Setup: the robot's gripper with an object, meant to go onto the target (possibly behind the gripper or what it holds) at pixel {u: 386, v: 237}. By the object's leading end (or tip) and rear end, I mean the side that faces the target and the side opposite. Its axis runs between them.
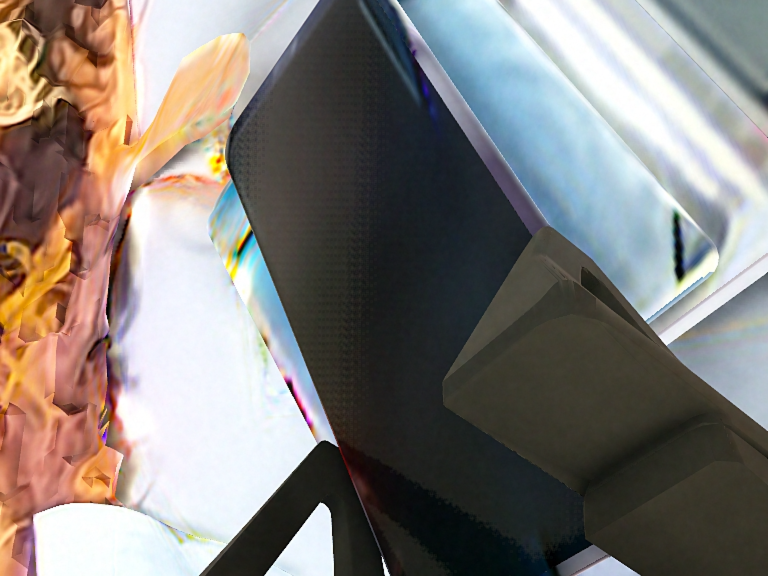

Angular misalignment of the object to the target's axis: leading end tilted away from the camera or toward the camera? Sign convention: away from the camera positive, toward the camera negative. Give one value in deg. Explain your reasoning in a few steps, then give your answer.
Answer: Leading end at (401, 264)
10 mm back along its center line: (376, 259)
If it were straight, that would be at (377, 264)
The difference has a component of 1.9 px away from the camera
At about 2.87 px/mm, that's 1.9 / 2.87 = 0.7 mm
Its rear end leans asin(0.7 / 10) = 4° that way, so its leading end points toward the camera
Answer: -4
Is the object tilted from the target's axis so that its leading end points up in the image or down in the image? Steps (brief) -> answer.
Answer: Leading end at (401, 264)
10 mm back along its center line: (376, 259)
If it were straight, that would be at (377, 264)
The difference has a component of 4.9 px up in the image
At about 3.81 px/mm, that's 4.9 / 3.81 = 1.3 mm
Its rear end leans asin(1.3 / 10) = 7° that way, so its leading end points down in the image
Answer: down
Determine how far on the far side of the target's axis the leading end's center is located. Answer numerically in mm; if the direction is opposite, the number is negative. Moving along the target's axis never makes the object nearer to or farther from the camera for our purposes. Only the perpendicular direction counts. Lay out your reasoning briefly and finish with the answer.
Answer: Leading end at (401, 264), target at (386, 237)
Gap along the axis ≈ 23.9 mm
Pushed straight on, it lands at (452, 264)
Its miss has a component of 66.8 px toward the camera
Scale that way ≈ 2.54 px/mm
Offset = 66.8 / 2.54 = 26.3 mm
Answer: -26.3
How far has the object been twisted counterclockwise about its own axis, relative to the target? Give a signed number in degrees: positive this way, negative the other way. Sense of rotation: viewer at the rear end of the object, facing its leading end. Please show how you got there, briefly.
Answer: Across its leading end, its midline runs from (317, 350) to (506, 158)
Matched to the target, that would run from (317, 351) to (505, 156)
So it's rolled about 1° clockwise
Answer: -1
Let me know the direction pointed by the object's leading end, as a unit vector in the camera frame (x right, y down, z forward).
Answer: [0.69, 0.10, 0.71]
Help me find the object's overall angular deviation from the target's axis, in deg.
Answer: 8 deg
